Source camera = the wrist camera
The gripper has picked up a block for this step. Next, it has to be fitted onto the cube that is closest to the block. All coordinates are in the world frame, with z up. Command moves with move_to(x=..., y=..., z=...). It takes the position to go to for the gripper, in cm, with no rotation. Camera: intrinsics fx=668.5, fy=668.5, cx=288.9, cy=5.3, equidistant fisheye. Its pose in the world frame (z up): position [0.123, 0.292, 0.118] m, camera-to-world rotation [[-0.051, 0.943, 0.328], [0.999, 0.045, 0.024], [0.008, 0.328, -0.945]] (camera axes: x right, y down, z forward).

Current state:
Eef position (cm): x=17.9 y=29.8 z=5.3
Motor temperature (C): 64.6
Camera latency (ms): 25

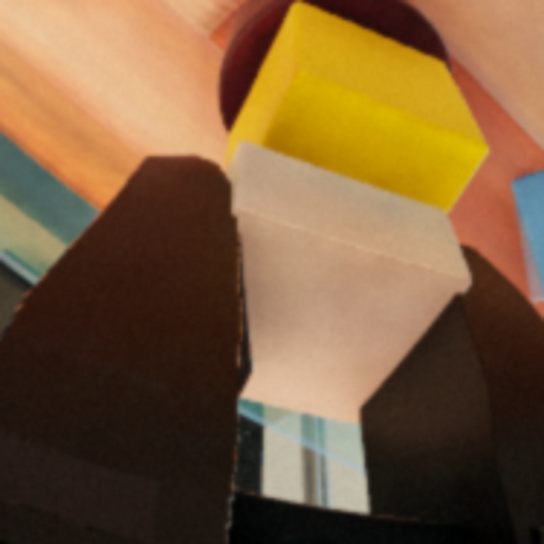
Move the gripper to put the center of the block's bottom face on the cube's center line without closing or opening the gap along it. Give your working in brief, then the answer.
Now at x=17.9 y=29.8 z=5.3
Move by x=-0.6 y=0.6 z=0.0
x: 17.9 - 0.6 = 17.3
y: 29.8 + 0.6 = 30.4
z: 5.3 + 0.0 = 5.3
=> move_to(x=17.3, y=30.4, z=5.3)

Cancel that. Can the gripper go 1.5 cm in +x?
move_to(x=19.4, y=29.8, z=5.3)
